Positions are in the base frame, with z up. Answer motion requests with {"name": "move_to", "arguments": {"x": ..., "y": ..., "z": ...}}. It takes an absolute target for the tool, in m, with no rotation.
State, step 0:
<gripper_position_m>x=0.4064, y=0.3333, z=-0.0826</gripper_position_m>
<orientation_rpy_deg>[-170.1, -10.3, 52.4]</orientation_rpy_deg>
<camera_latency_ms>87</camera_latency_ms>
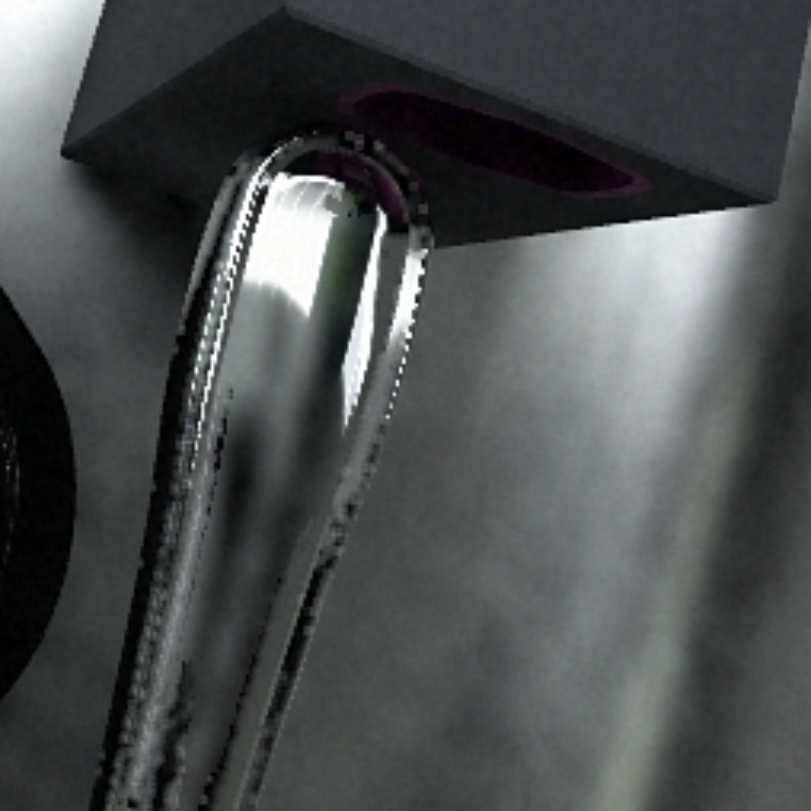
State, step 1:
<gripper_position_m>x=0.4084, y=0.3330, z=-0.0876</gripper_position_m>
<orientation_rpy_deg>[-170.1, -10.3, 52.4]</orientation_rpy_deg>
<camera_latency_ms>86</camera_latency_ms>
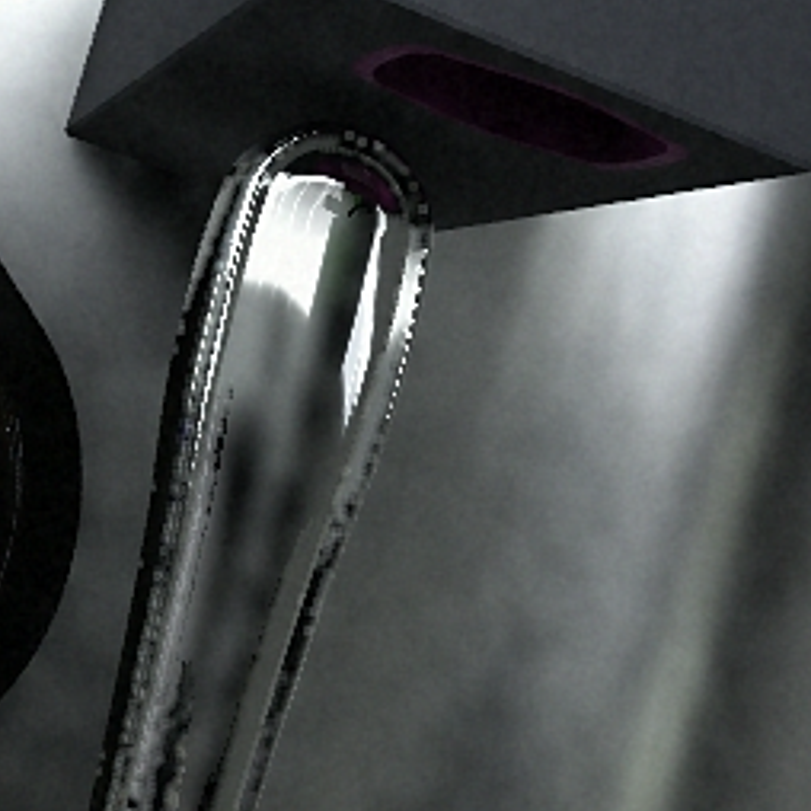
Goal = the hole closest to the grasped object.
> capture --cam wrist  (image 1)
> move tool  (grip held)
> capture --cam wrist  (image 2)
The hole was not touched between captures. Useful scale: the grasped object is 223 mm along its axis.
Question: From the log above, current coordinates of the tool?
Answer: x=0.4084, y=0.3330, z=-0.0876

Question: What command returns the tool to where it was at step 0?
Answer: {"name": "move_to", "arguments": {"x": 0.4064, "y": 0.3333, "z": -0.0826}}
